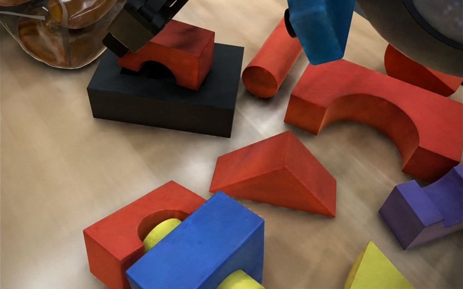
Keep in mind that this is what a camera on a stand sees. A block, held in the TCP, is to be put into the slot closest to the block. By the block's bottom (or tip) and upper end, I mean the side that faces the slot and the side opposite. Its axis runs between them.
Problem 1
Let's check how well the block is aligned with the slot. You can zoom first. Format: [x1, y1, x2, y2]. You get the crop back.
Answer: [80, 0, 260, 180]
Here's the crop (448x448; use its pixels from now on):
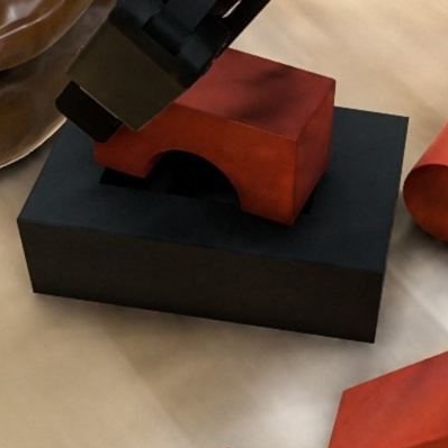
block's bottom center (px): (214, 164)
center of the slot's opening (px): (215, 165)
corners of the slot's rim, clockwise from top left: (126, 118), (325, 148), (309, 214), (98, 183)
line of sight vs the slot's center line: 50°
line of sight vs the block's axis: 50°
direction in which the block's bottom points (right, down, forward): [-0.10, 0.64, 0.76]
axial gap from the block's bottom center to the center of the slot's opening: 2.6 mm
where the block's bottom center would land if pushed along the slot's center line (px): (214, 170)

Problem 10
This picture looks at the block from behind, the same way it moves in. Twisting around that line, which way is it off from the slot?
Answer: Clockwise.

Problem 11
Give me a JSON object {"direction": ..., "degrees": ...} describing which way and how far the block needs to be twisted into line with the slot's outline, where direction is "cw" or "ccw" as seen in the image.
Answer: {"direction": "ccw", "degrees": 12}

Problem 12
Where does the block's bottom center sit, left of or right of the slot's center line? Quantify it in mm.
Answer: left, 0.4 mm

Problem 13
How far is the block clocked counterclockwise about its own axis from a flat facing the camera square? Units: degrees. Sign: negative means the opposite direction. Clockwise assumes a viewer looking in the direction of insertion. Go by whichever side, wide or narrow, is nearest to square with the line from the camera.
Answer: -25

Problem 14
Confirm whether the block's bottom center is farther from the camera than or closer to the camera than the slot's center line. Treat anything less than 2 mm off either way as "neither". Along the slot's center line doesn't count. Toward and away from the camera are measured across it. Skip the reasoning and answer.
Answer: closer

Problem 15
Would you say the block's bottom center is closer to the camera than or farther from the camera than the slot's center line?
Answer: closer
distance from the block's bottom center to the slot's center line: 2.8 mm
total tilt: 1°
